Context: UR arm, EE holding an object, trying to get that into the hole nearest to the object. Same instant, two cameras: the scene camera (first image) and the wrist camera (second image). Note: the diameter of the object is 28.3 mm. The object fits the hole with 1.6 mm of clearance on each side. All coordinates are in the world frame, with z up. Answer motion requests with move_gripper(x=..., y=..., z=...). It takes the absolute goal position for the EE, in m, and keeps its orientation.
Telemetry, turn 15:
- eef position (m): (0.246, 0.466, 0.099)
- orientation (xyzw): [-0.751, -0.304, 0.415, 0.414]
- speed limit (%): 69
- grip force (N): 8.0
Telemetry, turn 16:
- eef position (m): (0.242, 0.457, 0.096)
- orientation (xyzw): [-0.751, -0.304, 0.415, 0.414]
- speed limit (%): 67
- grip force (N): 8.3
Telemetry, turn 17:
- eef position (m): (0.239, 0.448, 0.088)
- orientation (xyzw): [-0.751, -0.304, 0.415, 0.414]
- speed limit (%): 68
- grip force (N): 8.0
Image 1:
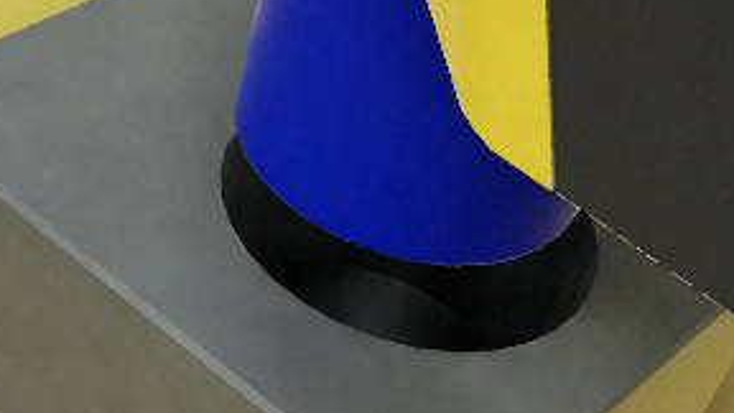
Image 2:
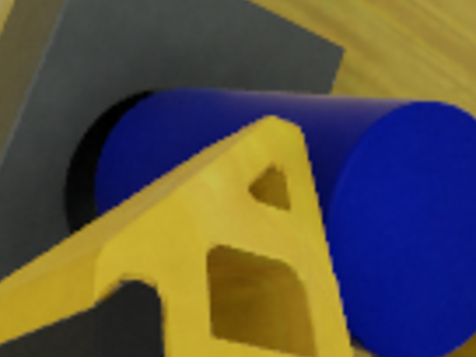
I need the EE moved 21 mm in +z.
move_gripper(x=0.239, y=0.448, z=0.109)

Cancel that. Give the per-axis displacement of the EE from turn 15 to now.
(-0.007, -0.018, -0.011)
